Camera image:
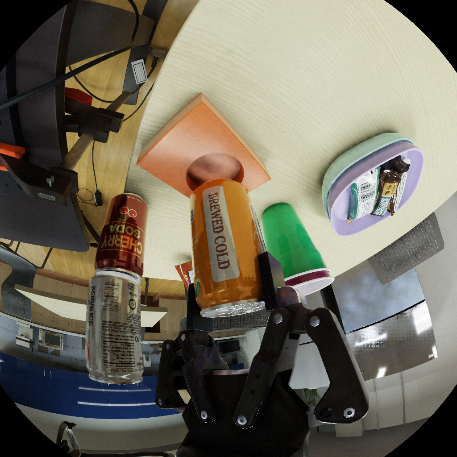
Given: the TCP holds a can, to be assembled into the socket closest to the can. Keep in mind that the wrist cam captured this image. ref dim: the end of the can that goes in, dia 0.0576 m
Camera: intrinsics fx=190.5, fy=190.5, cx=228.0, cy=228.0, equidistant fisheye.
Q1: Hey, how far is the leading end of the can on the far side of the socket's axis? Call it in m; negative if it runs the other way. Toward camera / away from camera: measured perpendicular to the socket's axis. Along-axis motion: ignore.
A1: +0.0064
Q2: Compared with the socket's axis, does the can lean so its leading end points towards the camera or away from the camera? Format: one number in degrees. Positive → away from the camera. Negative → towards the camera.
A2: -1
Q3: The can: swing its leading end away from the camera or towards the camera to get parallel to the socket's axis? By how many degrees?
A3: Away, 1°
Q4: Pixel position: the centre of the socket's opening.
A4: (215, 177)
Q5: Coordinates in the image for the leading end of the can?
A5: (218, 195)
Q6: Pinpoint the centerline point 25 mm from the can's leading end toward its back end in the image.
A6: (222, 216)
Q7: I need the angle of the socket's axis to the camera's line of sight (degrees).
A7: 41°
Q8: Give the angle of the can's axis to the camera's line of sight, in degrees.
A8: 48°
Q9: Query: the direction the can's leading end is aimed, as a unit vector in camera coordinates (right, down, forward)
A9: [-0.16, -0.84, 0.53]
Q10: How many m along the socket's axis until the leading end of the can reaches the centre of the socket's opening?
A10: 0.0201 m
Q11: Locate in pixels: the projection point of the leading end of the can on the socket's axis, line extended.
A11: (217, 191)
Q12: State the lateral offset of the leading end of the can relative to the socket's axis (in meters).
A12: 0.0064 m
